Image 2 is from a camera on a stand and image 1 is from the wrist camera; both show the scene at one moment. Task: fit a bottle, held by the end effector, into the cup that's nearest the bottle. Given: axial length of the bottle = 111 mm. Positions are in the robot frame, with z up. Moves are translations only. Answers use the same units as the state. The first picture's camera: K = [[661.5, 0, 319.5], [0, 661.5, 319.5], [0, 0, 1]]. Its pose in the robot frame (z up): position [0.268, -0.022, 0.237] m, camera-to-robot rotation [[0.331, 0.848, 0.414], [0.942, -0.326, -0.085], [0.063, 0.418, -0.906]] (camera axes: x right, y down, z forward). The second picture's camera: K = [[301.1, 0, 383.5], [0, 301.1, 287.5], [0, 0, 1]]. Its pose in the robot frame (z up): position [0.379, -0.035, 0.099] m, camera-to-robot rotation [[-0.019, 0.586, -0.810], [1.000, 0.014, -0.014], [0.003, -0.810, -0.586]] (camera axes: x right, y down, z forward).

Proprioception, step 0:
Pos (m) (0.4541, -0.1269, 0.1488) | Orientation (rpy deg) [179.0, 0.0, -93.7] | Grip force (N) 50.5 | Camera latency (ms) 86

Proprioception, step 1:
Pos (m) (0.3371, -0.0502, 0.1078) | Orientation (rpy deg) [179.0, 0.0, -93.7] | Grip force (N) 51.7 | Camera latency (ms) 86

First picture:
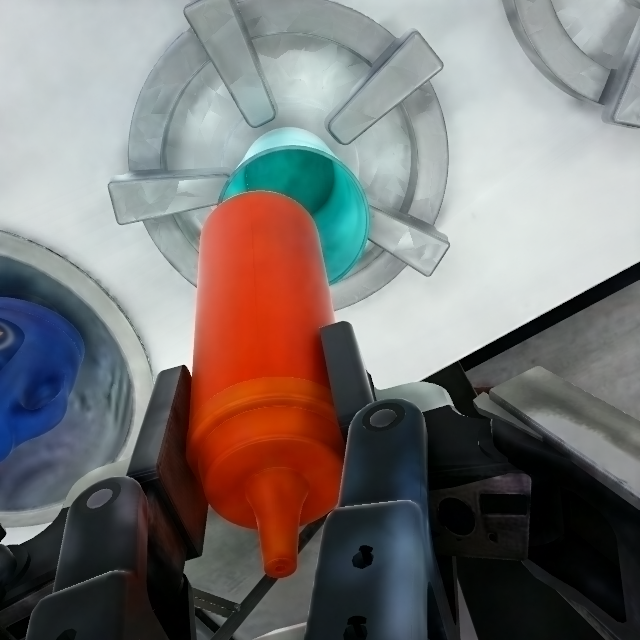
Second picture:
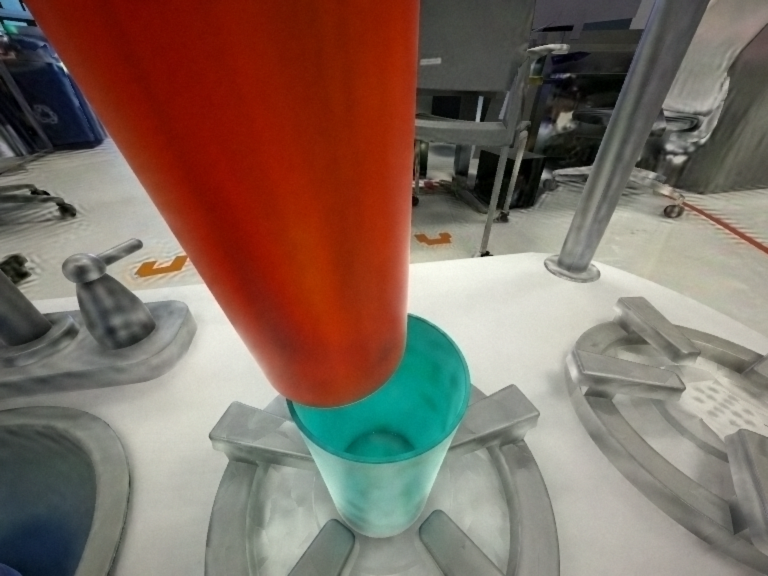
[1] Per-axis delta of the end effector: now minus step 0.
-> (-0.1170, 0.0767, -0.0410)
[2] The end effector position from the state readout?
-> (0.3371, -0.0502, 0.1078)
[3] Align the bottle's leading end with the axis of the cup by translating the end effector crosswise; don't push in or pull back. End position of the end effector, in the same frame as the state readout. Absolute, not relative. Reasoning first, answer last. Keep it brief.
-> Now at (0.3371, -0.0502, 0.1078)
Move by (0.0008, 0.0108, 0.0000)
x: 0.3371 + 0.0008 = 0.3379
y: -0.0502 + 0.0108 = -0.0394
z: 0.1078 + 0.0000 = 0.1078
So: (0.3379, -0.0394, 0.1078)
